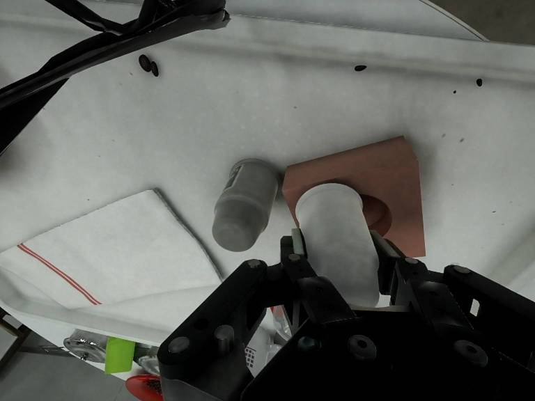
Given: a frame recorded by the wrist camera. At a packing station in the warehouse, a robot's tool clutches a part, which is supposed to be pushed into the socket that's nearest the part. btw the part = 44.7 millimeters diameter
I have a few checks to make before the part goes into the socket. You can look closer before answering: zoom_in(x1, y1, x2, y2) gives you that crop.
zoom_in(200, 110, 430, 340)
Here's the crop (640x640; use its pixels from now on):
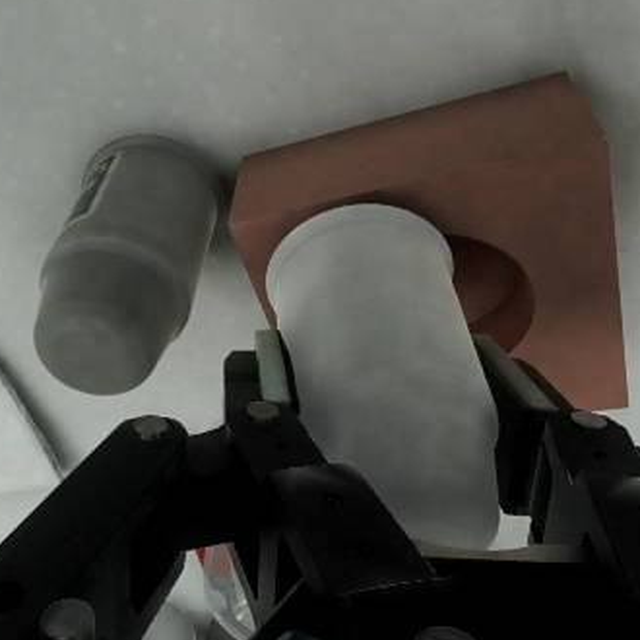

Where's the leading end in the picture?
[356, 274]

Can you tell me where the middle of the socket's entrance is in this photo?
[431, 312]

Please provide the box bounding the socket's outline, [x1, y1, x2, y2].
[334, 233, 534, 379]

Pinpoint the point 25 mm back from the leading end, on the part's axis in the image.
[372, 348]

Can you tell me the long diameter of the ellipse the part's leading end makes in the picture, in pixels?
183

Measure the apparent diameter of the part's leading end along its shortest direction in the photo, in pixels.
135

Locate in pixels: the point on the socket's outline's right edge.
[535, 305]

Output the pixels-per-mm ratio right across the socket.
4.1

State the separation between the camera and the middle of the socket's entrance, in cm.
19.5 cm

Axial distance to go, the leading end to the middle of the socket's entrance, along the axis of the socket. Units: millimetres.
3.8 mm

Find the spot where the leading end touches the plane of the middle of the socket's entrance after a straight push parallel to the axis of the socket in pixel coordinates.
[356, 265]

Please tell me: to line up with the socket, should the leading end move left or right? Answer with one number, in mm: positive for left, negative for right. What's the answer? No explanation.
-17.1

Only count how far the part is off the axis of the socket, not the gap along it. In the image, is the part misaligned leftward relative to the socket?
Yes

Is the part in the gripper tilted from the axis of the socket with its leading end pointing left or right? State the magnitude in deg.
6° left

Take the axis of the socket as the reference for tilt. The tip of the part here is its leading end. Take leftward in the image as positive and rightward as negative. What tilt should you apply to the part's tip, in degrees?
-6°

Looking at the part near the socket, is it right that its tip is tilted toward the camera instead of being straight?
Yes

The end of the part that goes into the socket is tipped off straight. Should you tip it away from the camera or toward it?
away

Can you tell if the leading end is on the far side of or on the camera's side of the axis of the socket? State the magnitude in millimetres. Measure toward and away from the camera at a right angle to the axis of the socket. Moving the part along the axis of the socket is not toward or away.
17.1 mm to the camera's side
